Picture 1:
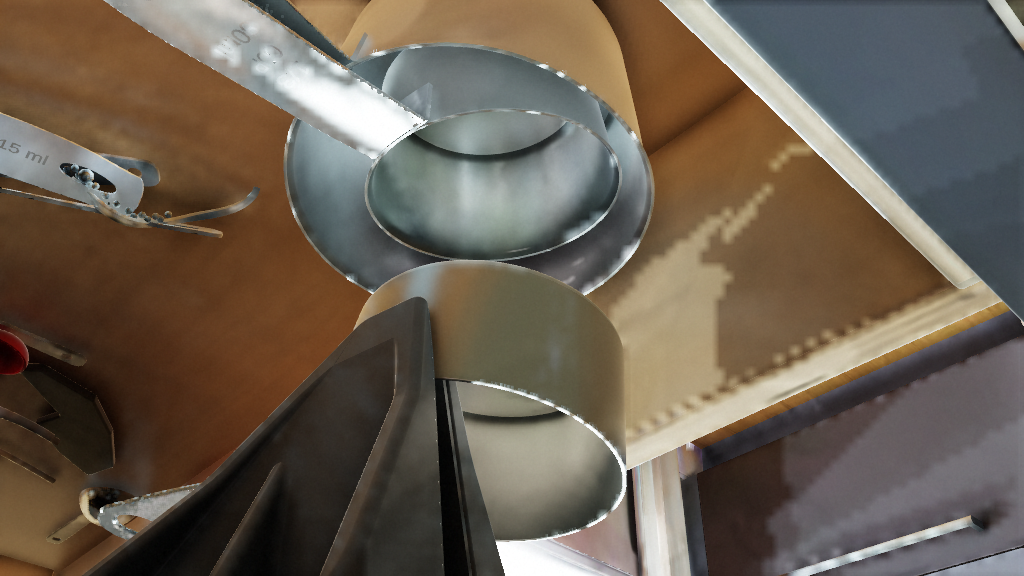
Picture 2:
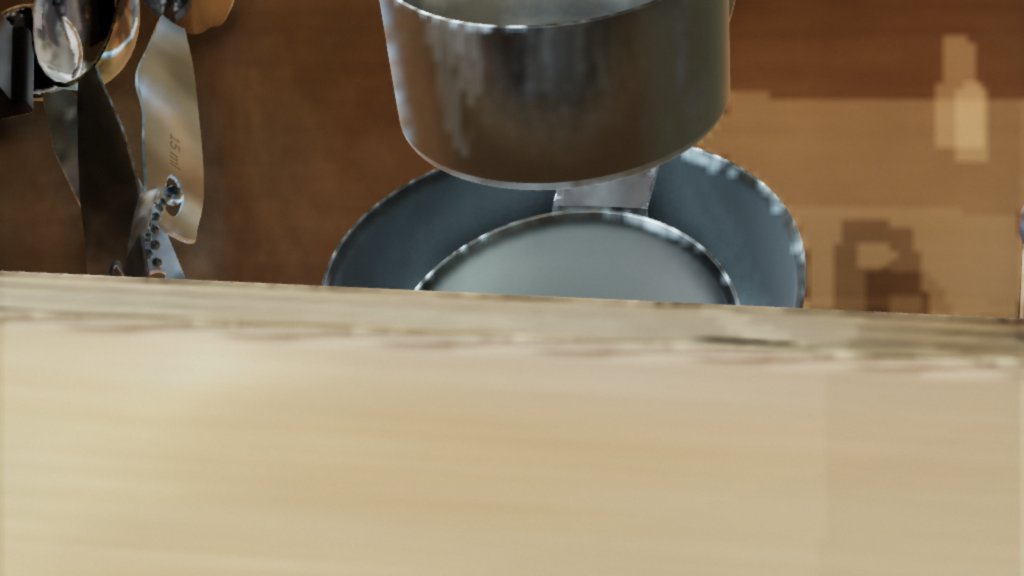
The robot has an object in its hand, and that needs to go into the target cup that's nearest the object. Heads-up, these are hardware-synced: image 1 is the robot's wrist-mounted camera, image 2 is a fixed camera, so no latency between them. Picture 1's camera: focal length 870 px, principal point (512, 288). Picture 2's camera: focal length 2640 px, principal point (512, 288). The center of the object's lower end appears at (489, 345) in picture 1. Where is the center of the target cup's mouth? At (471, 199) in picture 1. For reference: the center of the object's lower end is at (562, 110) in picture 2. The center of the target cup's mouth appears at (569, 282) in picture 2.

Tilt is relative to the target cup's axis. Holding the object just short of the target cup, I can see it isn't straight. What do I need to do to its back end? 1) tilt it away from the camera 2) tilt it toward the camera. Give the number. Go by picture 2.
2
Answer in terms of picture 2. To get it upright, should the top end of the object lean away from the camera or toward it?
toward
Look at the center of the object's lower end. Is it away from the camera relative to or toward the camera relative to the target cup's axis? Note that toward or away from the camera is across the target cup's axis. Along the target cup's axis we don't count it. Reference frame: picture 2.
Toward
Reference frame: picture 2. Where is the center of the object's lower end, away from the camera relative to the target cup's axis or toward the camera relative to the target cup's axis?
Toward
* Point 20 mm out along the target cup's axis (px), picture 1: (465, 264)
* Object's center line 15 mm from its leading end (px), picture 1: (480, 406)
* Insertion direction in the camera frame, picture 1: [0.02, -0.77, 0.64]
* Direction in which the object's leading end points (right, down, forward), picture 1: [0.10, -0.73, 0.68]
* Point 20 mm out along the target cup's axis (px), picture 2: (561, 189)
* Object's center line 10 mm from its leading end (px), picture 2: (557, 56)
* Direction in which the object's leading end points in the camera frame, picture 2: [0.08, 0.83, 0.55]
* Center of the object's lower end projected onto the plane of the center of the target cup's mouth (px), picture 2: (579, 304)
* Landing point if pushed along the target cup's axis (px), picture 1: (496, 206)
